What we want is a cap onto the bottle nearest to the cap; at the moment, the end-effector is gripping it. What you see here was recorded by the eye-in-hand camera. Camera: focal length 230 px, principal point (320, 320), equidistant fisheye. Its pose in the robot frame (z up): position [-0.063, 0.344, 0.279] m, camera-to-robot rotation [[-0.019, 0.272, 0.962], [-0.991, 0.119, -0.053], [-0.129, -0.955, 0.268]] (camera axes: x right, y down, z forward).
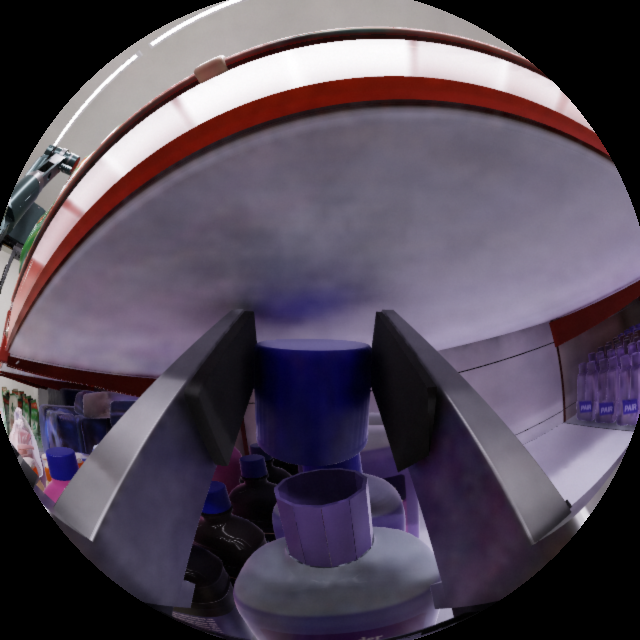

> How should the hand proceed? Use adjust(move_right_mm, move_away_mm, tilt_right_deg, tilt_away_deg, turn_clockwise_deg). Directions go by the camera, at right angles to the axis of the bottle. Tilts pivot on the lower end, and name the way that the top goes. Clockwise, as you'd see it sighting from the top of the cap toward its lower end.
adjust(0.2, -3.2, -7, 16, 0)
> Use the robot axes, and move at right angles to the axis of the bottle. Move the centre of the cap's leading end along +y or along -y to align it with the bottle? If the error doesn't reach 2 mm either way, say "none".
none
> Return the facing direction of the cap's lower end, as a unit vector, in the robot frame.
[0.27, 0.14, -0.95]
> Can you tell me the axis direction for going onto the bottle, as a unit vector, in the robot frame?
[0.00, 0.00, -1.00]
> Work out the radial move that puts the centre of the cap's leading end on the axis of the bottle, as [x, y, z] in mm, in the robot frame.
[-3.2, -0.4, 0.0]
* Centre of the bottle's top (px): (320, 485)
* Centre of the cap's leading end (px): (311, 434)
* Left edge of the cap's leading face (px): (256, 433)
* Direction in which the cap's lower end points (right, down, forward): [-0.02, 1.00, 0.00]
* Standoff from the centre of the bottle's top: 19 mm
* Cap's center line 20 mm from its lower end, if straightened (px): (304, 380)
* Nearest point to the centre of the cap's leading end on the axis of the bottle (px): (312, 436)
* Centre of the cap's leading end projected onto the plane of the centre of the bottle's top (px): (318, 481)
